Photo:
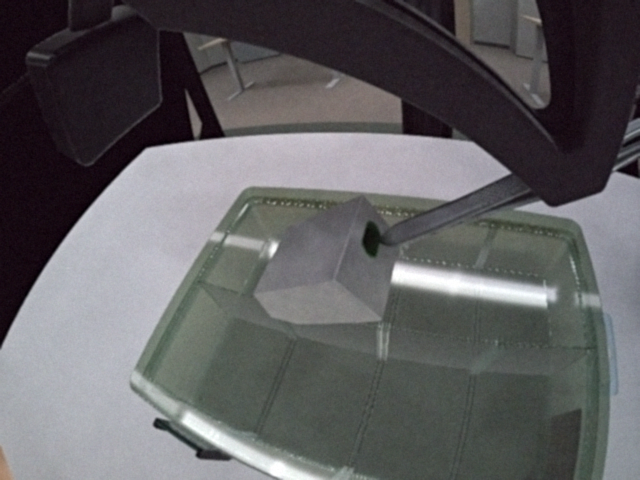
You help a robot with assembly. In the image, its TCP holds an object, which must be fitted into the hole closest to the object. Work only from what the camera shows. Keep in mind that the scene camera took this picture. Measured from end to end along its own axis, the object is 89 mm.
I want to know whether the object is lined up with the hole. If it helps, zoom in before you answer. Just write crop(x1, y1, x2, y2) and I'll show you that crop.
crop(330, 130, 490, 290)
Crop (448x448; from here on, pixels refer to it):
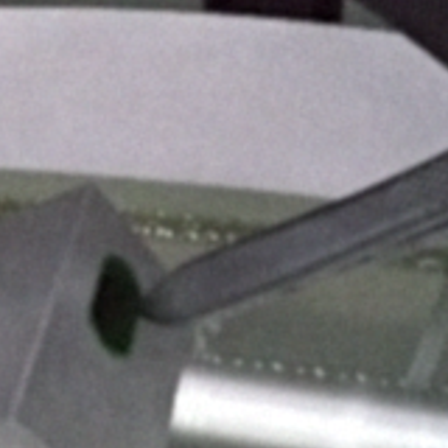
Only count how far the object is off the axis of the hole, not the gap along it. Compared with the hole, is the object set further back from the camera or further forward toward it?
Further back
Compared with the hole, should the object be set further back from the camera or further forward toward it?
Further forward
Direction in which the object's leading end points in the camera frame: [-0.63, 0.28, 0.73]
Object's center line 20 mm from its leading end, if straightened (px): [313, 262]
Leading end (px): [141, 311]
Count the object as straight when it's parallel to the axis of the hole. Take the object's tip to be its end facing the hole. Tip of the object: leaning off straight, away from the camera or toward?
Away
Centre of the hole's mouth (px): [117, 304]
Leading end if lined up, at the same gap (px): [127, 301]
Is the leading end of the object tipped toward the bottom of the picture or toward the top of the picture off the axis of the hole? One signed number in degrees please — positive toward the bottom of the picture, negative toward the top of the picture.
4
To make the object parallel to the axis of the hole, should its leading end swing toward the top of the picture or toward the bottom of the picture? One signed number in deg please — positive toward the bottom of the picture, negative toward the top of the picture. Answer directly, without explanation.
-4
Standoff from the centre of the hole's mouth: 1.3 mm
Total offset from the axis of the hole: 2.6 mm
